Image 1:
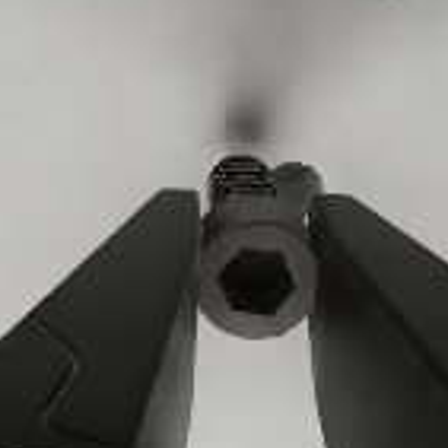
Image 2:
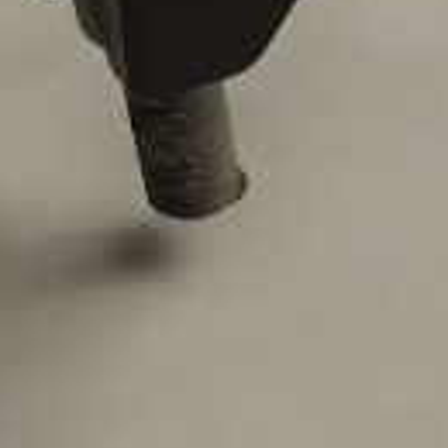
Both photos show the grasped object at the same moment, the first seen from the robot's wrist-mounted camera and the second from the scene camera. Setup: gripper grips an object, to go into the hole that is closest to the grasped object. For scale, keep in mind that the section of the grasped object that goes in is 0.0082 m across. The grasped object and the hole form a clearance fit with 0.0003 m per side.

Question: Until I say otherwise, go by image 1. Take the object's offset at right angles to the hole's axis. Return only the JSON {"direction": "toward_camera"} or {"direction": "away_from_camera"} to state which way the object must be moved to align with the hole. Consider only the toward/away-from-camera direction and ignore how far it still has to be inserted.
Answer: {"direction": "away_from_camera"}

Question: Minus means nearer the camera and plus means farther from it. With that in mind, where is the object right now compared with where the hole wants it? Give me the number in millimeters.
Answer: -6.3 mm

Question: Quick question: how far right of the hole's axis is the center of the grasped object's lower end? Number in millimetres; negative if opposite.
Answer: -6.1

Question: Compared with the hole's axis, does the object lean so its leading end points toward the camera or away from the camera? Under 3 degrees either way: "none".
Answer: Away
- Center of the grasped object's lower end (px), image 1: (239, 184)
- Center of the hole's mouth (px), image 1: (290, 193)
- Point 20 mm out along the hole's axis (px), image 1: (314, 287)
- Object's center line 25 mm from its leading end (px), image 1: (254, 267)
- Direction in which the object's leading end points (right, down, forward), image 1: [-0.02, -0.22, 0.98]
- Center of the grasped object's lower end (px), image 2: (193, 189)
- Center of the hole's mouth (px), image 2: (198, 180)
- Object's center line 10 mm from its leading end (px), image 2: (176, 104)
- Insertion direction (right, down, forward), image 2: [-0.03, 0.76, 0.65]
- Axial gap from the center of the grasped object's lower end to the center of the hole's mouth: 5.5 mm
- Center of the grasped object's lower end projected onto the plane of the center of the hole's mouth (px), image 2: (191, 239)
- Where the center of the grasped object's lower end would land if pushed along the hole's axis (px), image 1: (236, 162)
